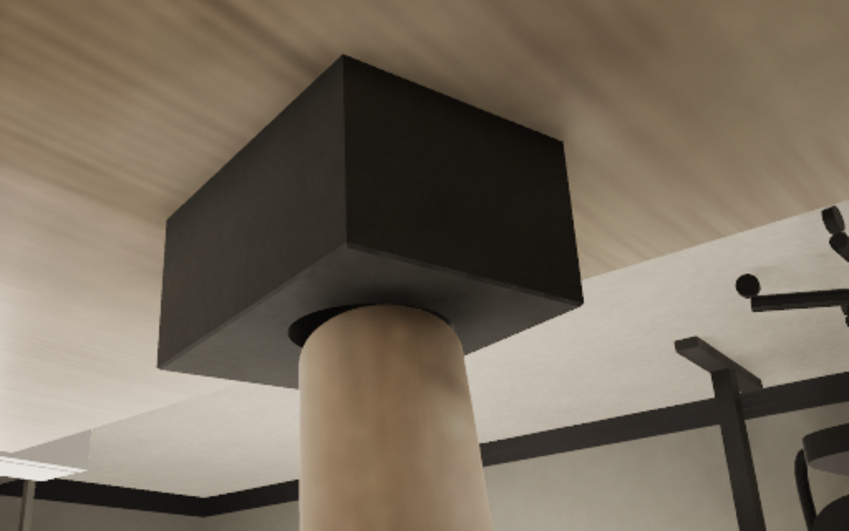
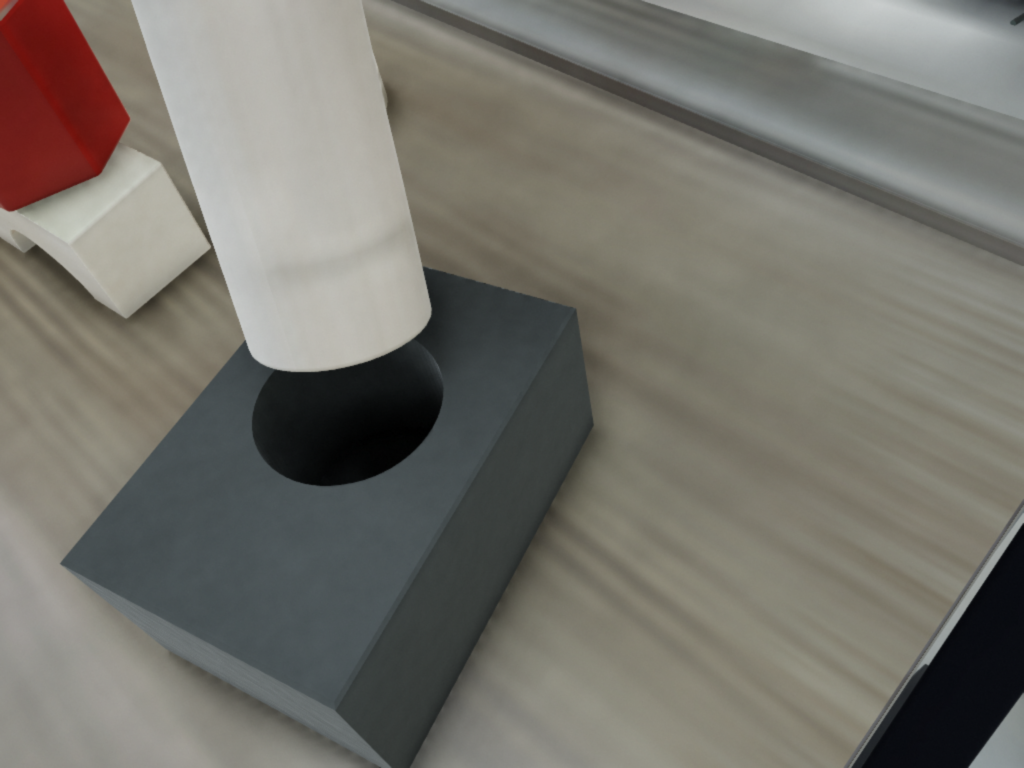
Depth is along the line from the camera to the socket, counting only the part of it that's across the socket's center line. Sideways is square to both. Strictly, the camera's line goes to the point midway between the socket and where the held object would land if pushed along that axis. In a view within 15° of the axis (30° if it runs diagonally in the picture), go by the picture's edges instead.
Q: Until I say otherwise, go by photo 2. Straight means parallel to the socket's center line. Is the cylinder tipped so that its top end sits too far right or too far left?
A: right
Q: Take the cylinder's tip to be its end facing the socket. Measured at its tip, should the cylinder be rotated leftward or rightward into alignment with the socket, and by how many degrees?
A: Rightward, 10°
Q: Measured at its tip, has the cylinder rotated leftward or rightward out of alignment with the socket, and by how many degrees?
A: Leftward, 10°
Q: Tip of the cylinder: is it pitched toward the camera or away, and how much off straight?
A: Toward, 21°
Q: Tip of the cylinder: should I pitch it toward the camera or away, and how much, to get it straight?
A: Away, 21°
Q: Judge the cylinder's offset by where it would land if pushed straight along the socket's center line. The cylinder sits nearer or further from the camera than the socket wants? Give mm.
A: Further, 7.4 mm.
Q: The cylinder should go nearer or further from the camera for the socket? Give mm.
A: Nearer, 7.4 mm.
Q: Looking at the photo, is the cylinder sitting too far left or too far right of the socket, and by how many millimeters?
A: Too far right, 4.4 mm
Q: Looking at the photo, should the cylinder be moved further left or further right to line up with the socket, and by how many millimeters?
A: Further left, 4.4 mm
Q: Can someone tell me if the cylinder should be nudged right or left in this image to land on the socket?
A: It should be nudged left.
